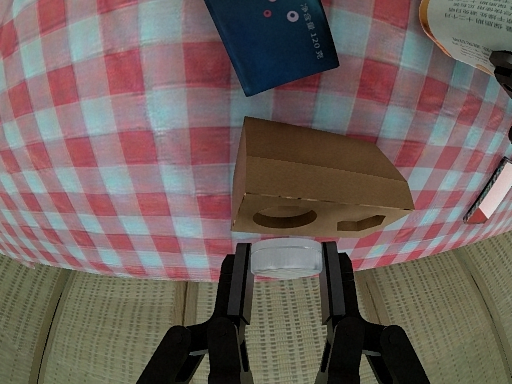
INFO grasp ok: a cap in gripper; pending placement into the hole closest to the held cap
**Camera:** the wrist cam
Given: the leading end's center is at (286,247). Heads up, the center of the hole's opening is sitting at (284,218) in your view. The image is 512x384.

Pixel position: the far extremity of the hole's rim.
(285,228)
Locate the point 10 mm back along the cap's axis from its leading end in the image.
(286,267)
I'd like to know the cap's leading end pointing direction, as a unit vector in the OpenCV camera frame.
[0.04, -0.88, 0.48]
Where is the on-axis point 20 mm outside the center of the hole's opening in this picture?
(286,251)
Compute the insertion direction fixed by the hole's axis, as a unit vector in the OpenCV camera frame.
[0.01, -0.89, 0.45]
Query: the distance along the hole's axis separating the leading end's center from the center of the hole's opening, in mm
20.9 mm
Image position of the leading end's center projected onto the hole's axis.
(286,253)
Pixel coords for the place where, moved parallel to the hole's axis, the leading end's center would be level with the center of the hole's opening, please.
(285,209)
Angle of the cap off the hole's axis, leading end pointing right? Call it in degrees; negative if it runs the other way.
+1
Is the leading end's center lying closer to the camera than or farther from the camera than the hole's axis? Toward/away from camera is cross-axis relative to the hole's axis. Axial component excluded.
closer
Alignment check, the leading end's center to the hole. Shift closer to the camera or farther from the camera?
farther
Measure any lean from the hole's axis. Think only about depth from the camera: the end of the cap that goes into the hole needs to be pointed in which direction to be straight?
Toward the camera
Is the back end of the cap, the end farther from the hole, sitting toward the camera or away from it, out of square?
Toward the camera
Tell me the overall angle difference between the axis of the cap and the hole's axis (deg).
2 degrees
